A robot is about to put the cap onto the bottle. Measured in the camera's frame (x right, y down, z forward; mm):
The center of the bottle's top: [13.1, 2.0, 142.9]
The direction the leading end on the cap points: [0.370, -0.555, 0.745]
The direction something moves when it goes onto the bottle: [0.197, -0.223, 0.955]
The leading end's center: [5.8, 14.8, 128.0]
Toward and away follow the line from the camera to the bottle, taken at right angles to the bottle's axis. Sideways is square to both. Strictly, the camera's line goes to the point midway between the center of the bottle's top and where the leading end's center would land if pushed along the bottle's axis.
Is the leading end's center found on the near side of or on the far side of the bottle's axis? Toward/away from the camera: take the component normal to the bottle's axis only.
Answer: Far side
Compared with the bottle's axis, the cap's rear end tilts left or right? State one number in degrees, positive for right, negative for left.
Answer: -2
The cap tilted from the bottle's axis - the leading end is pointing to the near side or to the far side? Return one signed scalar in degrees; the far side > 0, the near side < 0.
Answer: -25
